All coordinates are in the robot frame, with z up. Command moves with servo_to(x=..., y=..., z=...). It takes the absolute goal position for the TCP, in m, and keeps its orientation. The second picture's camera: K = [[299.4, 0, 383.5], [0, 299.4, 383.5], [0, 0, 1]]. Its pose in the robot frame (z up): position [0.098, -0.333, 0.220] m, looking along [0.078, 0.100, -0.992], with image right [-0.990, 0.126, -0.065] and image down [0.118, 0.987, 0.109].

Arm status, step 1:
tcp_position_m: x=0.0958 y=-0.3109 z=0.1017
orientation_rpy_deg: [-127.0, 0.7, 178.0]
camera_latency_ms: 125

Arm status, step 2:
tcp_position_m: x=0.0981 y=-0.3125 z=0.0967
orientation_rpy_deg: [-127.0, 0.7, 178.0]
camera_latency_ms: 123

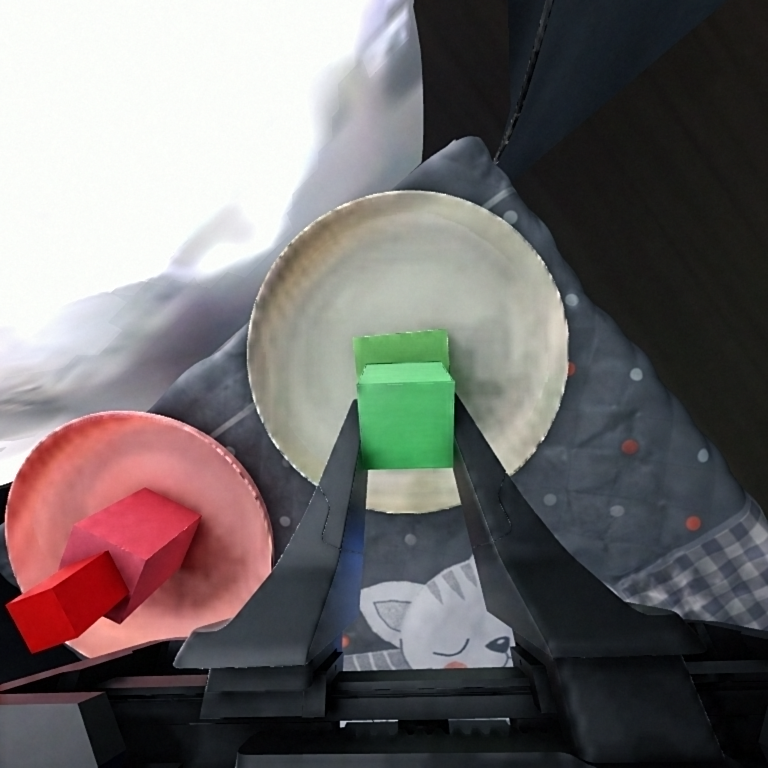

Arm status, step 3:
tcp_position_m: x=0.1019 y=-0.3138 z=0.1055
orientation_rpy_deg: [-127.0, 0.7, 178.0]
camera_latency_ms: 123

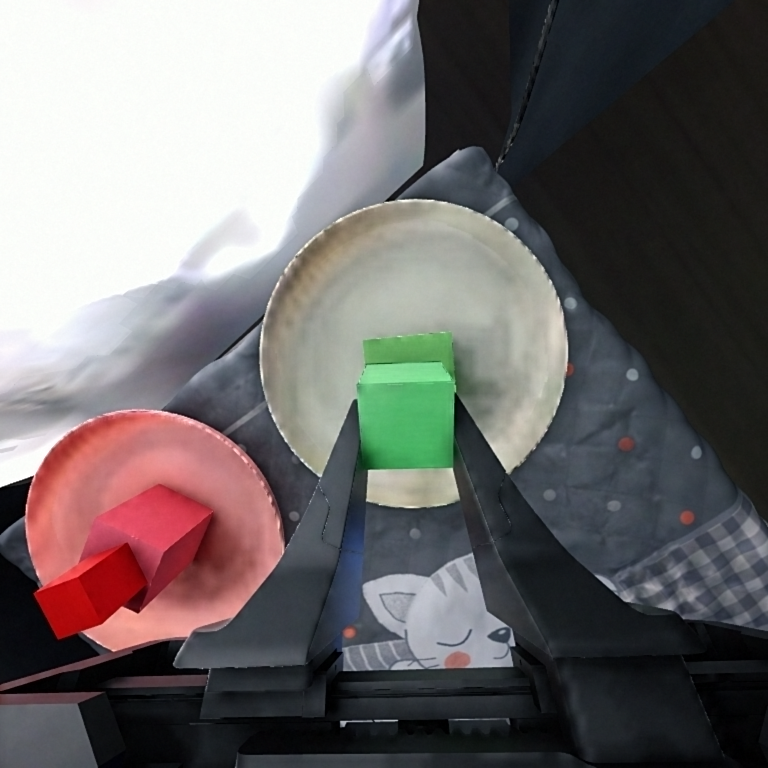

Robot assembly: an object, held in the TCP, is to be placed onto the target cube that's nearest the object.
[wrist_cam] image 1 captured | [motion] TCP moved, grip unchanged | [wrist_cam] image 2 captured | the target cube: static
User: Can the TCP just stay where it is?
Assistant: servo_to(x=0.1019, y=-0.3138, z=0.1055)
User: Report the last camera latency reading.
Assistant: 123 ms
